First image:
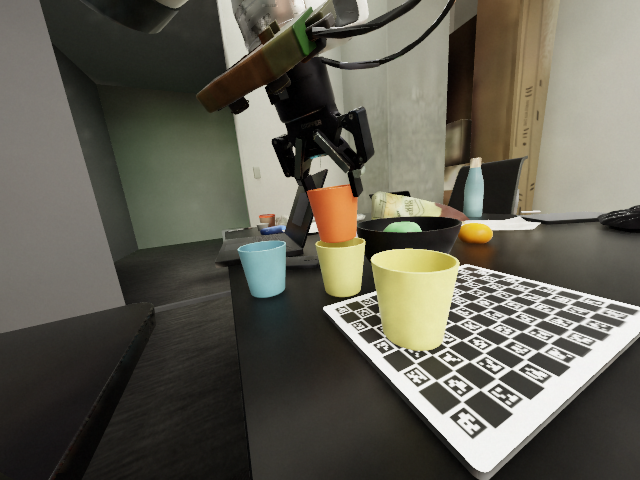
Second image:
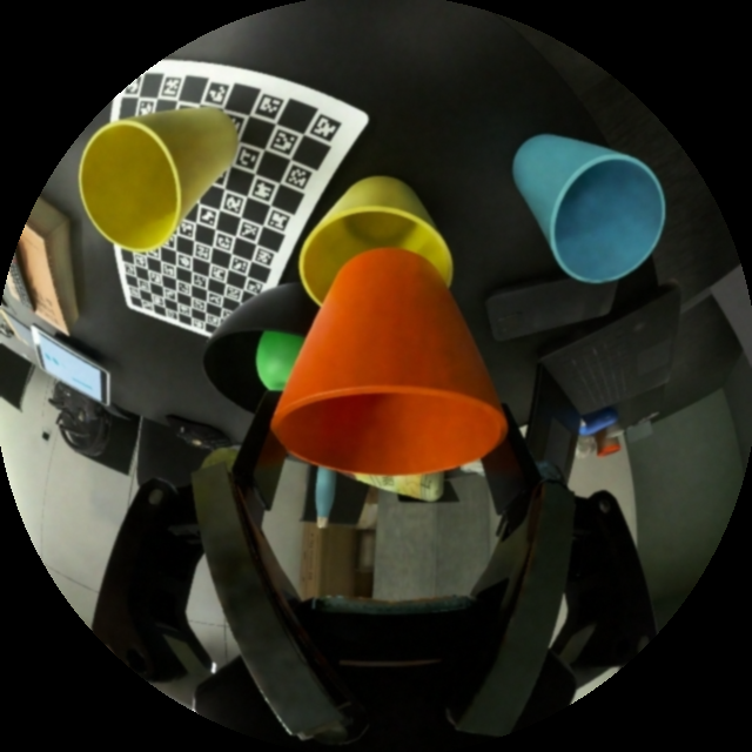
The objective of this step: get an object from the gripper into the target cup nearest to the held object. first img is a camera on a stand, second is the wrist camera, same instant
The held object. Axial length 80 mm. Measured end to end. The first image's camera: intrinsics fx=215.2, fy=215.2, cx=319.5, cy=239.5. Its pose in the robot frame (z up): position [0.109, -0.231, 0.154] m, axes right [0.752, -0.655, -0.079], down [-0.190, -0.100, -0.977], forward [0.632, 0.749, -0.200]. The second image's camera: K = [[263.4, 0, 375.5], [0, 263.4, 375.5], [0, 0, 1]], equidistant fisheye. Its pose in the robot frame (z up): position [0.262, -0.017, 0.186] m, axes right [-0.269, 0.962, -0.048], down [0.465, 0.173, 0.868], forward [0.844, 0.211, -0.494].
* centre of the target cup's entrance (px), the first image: [340, 241]
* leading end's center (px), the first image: [338, 237]
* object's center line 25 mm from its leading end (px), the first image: [336, 222]
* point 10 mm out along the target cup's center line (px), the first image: [339, 235]
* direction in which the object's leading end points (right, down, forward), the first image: [0.14, 0.95, 0.26]
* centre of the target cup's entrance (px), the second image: [375, 276]
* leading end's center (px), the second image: [389, 295]
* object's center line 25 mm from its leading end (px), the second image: [389, 329]
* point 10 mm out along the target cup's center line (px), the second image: [374, 289]
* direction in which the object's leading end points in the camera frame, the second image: [0.03, -0.82, 0.57]
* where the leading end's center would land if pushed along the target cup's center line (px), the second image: [389, 289]
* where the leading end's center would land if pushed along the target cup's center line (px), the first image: [338, 240]

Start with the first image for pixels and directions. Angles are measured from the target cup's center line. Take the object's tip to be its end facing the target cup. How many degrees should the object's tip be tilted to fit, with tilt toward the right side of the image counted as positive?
-3°

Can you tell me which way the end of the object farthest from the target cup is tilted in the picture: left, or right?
Left

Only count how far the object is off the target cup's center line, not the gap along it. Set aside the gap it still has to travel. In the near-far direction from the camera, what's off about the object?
It's too far from the camera.

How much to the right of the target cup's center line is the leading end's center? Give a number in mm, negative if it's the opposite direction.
-2

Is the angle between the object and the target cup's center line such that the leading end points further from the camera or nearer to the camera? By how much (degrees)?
further, 4°

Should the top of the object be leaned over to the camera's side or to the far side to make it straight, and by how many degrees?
To the far side, 4 degrees.
